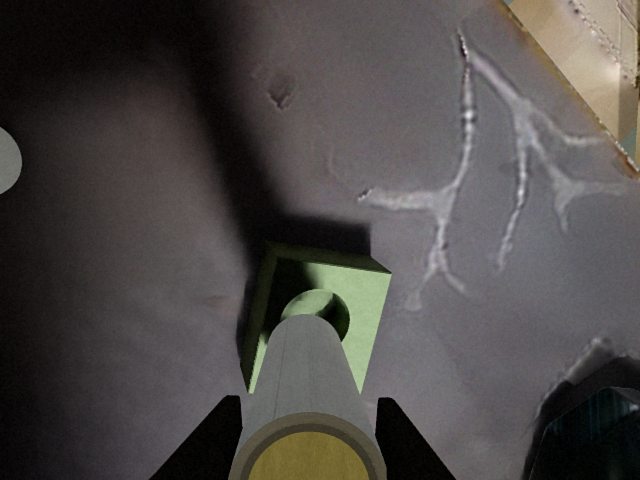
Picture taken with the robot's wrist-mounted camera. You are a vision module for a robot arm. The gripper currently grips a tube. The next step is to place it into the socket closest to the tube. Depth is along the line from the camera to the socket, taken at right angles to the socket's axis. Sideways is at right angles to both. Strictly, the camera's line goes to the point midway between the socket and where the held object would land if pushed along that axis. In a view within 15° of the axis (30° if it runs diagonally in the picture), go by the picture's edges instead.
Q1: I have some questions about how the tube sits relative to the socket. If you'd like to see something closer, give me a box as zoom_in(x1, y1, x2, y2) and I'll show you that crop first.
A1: zoom_in(150, 170, 460, 480)
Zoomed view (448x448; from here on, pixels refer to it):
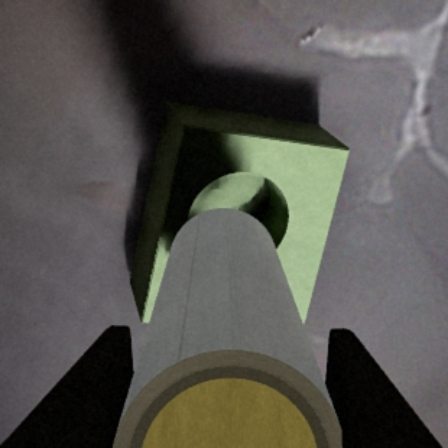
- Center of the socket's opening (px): (238, 222)
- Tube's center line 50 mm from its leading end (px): (224, 318)
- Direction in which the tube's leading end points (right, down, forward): [-0.04, -0.02, 1.00]
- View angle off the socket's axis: 29°
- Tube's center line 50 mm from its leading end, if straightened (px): (282, 370)
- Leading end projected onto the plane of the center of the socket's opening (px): (213, 244)
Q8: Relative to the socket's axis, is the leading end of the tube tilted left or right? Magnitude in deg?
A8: Right, 5°
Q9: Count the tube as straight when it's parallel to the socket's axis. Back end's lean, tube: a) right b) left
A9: b
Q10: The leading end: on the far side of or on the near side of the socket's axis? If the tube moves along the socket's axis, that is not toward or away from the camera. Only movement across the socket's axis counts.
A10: Far side
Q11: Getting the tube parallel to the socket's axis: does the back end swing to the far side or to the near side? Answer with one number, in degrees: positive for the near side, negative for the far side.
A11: -19
